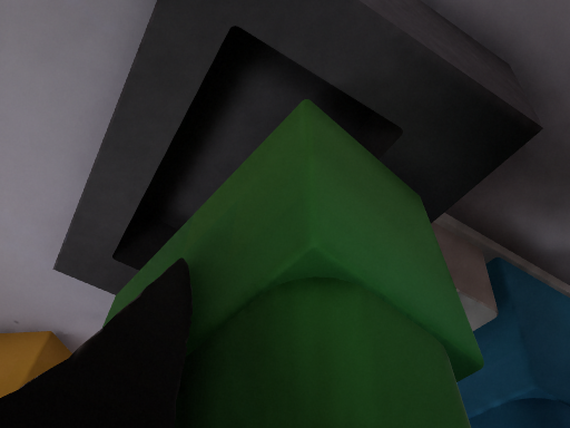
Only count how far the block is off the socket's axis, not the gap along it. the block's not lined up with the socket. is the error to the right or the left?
to the right
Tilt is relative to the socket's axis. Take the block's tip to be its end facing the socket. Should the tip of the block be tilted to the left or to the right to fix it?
The tip should be tilted to the right.
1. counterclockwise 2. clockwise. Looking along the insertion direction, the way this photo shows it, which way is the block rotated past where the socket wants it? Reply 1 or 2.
2
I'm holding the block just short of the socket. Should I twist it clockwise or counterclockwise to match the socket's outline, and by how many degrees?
Counterclockwise, 11 degrees.
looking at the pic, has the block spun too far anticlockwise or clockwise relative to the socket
clockwise
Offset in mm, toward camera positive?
-5 mm
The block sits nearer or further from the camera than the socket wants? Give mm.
Further, 5 mm.
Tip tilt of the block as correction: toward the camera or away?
As correction, the tip should be tilted 8° toward the camera.
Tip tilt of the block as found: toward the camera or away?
As found, the tip is tilted 8° away from the camera.
